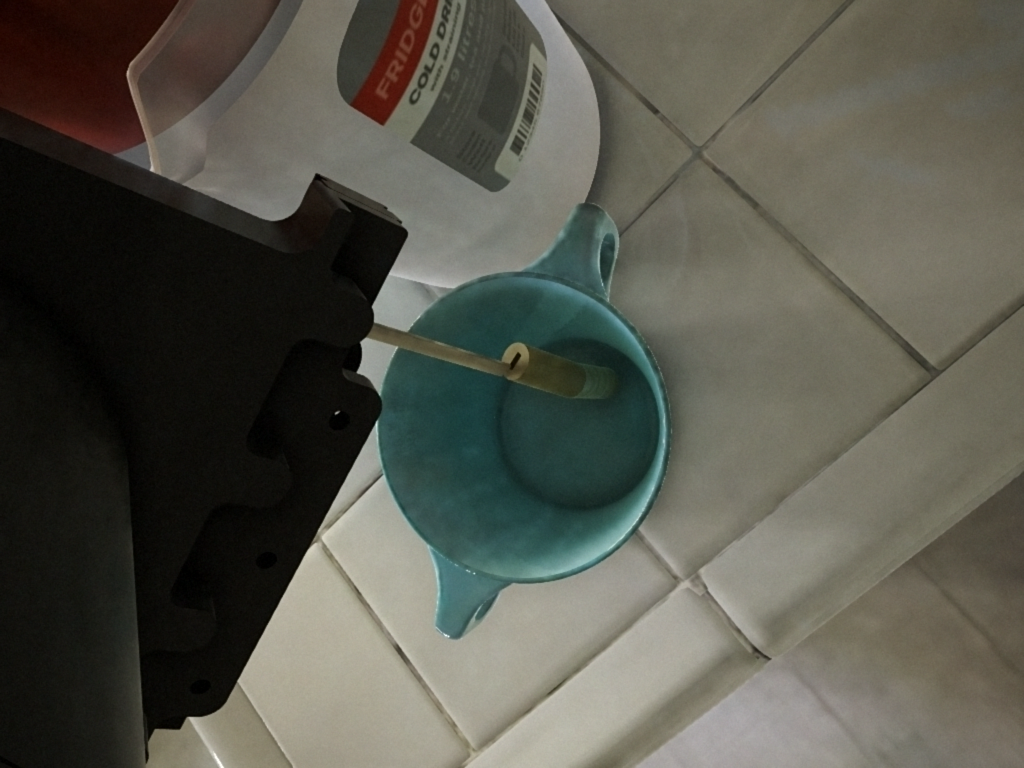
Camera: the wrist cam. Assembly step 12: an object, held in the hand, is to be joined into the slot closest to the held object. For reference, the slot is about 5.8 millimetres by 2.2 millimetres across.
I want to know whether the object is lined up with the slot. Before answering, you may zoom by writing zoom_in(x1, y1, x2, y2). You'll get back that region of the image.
zoom_in(440, 310, 550, 420)
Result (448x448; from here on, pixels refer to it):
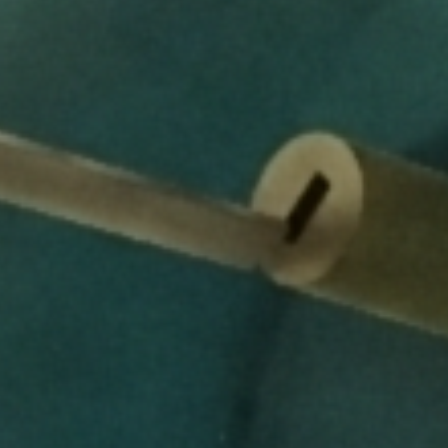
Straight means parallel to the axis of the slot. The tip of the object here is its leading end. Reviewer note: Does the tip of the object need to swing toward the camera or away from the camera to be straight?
The tip needs to swing 2.4° toward the camera.
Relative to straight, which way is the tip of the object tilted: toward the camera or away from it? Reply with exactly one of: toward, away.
away
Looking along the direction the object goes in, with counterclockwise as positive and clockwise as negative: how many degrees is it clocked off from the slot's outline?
-15.0°
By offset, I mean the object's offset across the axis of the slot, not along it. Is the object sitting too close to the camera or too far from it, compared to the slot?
Too far
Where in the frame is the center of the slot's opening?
(304, 208)
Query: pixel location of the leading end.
(266, 245)
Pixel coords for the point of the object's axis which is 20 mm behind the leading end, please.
(74, 187)
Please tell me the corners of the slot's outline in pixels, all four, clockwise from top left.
(317, 168), (332, 184), (292, 248), (277, 232)
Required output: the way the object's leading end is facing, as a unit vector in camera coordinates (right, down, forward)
[0.67, 0.19, 0.72]
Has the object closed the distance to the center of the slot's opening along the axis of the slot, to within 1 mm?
Yes
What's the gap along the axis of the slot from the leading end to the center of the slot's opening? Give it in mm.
0.1 mm
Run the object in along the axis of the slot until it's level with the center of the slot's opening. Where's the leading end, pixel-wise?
(267, 245)
